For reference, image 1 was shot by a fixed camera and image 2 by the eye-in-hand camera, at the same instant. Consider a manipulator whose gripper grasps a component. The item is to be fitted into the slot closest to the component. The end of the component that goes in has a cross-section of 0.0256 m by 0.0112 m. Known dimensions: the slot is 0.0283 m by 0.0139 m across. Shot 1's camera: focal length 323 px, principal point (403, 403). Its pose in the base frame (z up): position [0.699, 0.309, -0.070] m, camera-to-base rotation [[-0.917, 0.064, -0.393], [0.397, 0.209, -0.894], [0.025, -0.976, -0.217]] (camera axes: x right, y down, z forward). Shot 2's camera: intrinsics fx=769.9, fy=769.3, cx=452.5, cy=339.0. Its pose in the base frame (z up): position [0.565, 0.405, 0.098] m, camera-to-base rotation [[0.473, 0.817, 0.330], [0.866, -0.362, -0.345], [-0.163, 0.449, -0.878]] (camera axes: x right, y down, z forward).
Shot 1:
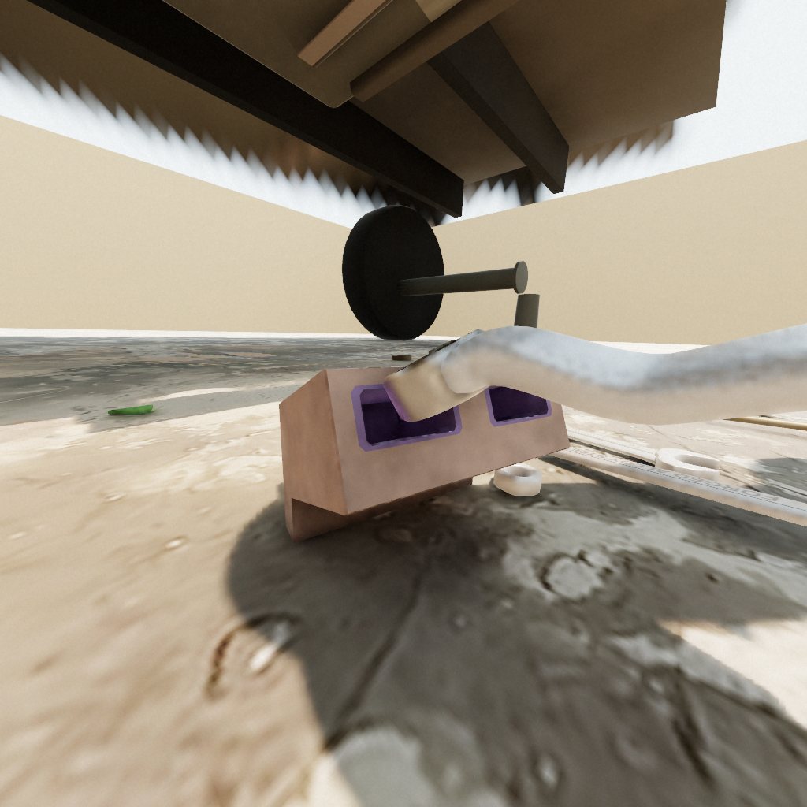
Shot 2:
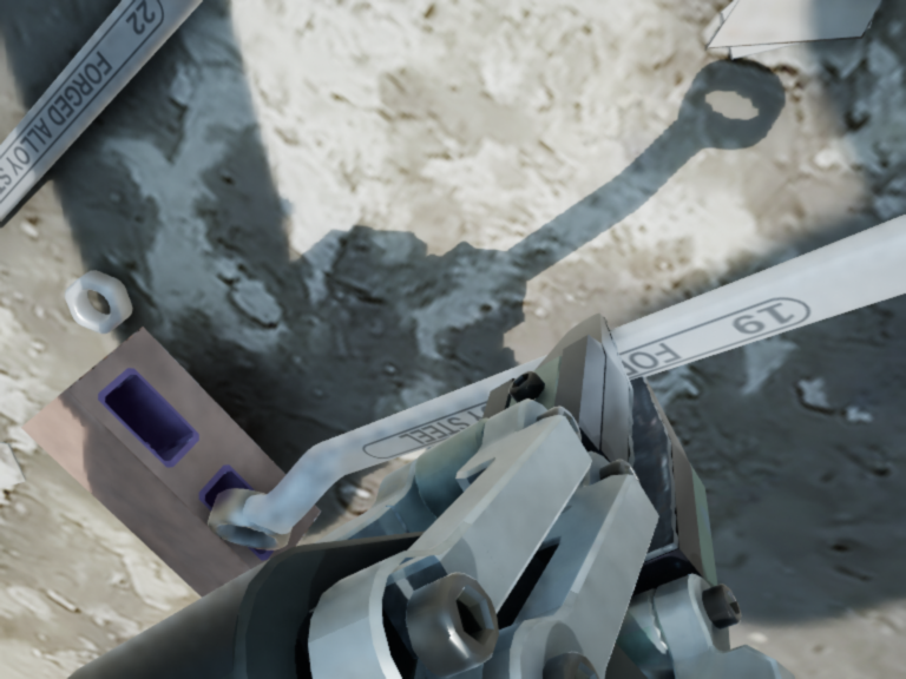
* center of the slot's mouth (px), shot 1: (412, 411)
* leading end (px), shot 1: (410, 387)
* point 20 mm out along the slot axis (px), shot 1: (464, 398)
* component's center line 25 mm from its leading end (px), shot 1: (480, 361)
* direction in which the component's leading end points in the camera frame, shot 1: [-0.52, 0.16, 0.84]
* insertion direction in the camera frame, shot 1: [-0.53, 0.16, 0.83]
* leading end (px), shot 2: (233, 525)
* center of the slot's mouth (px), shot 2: (245, 512)
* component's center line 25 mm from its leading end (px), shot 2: (271, 513)
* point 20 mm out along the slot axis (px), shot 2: (275, 502)
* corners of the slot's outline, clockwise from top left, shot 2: (229, 468), (285, 525), (261, 557), (202, 498)
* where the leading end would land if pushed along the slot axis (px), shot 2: (232, 525)
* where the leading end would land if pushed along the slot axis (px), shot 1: (409, 387)
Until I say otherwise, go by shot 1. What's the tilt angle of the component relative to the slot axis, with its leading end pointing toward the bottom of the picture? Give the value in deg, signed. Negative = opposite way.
0
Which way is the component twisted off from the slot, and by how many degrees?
Counterclockwise, 22°
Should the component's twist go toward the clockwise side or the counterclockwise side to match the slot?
clockwise
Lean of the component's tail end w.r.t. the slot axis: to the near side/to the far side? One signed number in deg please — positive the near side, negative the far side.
0
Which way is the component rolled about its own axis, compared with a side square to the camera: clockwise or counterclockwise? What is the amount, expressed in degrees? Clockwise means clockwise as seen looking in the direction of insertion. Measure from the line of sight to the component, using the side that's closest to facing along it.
9° counterclockwise
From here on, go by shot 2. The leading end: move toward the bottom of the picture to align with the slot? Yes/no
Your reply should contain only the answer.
no
